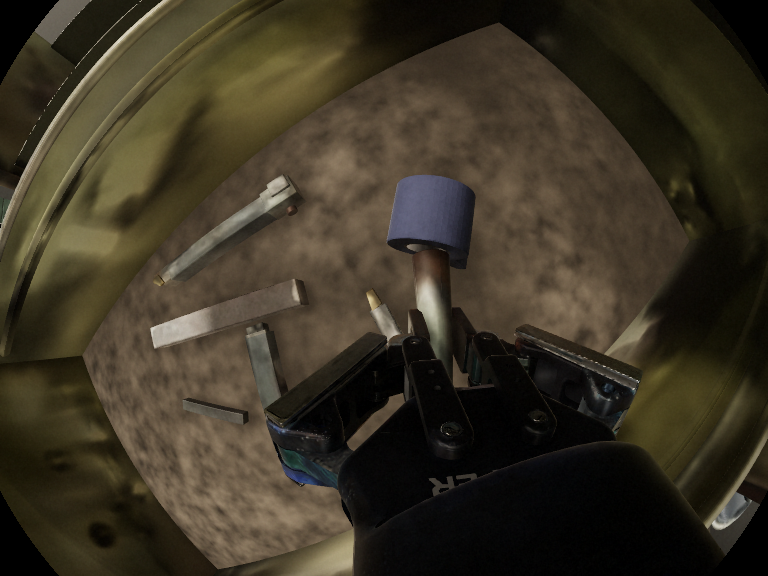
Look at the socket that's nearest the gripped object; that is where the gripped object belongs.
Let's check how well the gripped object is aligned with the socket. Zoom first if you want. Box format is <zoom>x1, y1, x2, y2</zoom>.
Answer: <zoom>340, 220, 510, 390</zoom>
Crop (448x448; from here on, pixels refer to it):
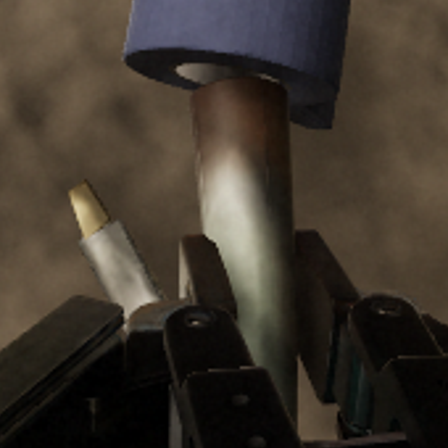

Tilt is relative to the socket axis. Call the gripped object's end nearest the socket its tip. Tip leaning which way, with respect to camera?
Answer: Away from the camera.

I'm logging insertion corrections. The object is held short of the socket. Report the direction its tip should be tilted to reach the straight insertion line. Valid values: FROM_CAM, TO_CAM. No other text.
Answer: TO_CAM

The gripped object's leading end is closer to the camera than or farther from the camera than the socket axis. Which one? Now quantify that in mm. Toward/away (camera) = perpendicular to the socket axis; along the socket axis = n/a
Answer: Hard to tell from this view: probably between 6 mm closer and 7 mm farther. A closer look or another angle would help.

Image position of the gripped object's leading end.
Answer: (238, 97)

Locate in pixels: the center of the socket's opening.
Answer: (230, 79)

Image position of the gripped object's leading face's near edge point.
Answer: (239, 75)

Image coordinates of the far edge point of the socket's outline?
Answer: (228, 89)

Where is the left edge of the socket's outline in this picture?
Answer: (175, 70)

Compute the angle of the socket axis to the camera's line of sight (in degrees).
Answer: 78.2 deg

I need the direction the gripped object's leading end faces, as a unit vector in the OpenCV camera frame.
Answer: [-0.02, -0.95, 0.32]

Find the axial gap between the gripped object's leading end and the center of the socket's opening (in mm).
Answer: 5 mm

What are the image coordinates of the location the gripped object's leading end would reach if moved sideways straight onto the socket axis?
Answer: (226, 98)

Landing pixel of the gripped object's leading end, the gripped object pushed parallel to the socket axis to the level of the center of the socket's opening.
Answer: (241, 78)

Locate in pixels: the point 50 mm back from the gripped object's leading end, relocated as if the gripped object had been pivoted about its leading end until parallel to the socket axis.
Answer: (200, 317)

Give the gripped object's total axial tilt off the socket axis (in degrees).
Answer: 19.0 deg
